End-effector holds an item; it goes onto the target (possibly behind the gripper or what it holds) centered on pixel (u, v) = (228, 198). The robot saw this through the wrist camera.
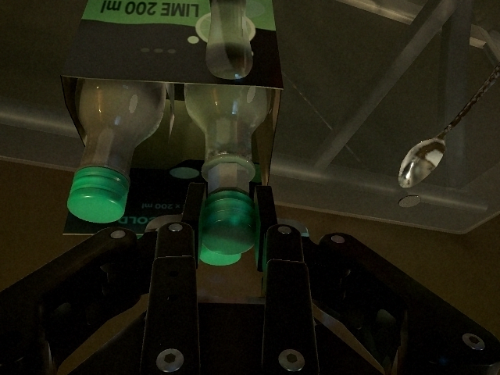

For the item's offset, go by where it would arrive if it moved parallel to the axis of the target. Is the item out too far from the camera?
Yes
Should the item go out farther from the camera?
No
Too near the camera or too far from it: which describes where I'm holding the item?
Too far from it.
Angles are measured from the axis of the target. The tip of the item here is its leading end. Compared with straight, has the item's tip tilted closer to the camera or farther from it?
Farther from the camera.
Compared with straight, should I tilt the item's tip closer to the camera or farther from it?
Closer to the camera.
